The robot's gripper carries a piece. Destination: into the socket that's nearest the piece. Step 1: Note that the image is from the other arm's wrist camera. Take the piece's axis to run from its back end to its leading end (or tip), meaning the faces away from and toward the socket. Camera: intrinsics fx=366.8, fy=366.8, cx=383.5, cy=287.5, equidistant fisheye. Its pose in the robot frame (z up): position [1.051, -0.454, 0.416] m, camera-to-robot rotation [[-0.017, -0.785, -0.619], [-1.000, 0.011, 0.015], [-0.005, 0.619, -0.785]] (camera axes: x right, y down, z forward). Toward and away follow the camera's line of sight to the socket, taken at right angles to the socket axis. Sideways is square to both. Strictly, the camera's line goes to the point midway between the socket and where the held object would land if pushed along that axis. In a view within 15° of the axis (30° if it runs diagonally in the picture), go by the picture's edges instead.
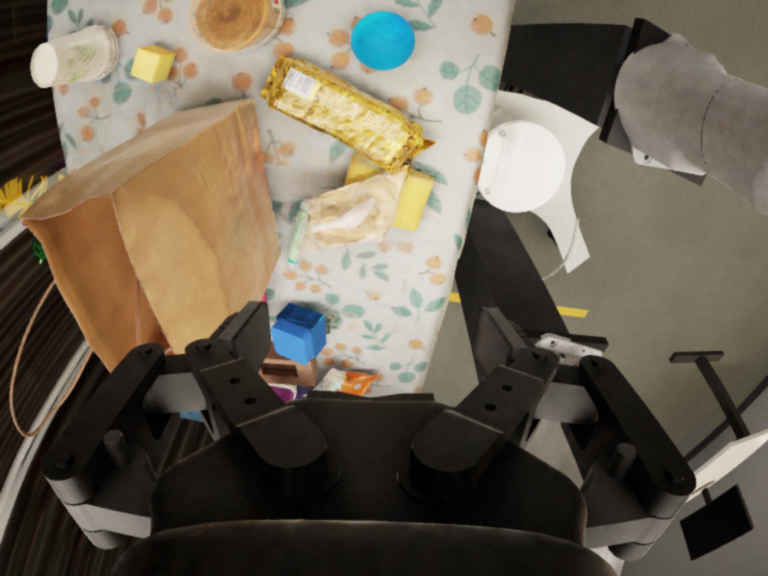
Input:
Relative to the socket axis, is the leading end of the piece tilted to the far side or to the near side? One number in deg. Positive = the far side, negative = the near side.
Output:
-24

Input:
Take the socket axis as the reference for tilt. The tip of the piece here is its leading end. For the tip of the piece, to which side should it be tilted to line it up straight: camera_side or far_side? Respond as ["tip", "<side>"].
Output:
["tip", "far_side"]

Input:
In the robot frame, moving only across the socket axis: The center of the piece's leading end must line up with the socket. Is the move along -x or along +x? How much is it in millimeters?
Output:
Hard to tell from this view: somewhere between 1.0 mm -x and 10.0 mm +x. A closer look or another angle would help.

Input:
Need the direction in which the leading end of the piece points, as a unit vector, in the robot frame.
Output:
[0.39, -0.11, -0.91]

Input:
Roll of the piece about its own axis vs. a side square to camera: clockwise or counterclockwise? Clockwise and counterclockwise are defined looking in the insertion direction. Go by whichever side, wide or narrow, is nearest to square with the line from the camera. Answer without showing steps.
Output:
Counterclockwise

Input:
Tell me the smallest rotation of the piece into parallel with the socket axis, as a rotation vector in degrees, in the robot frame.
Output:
[6, 23, 0]

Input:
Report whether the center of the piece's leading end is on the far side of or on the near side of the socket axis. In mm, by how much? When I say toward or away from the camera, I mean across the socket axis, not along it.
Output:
Can't tell exactly from this view: somewhere between 4.0 mm to the near side and 8.0 mm to the far side. I'd look again from closer, or from another side.
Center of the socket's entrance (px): (278, 370)
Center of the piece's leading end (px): (274, 388)
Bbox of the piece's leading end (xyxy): [253, 382, 294, 393]
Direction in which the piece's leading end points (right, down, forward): [0.11, -0.87, 0.47]
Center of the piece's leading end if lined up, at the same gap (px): (274, 386)
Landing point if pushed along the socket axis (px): (278, 372)
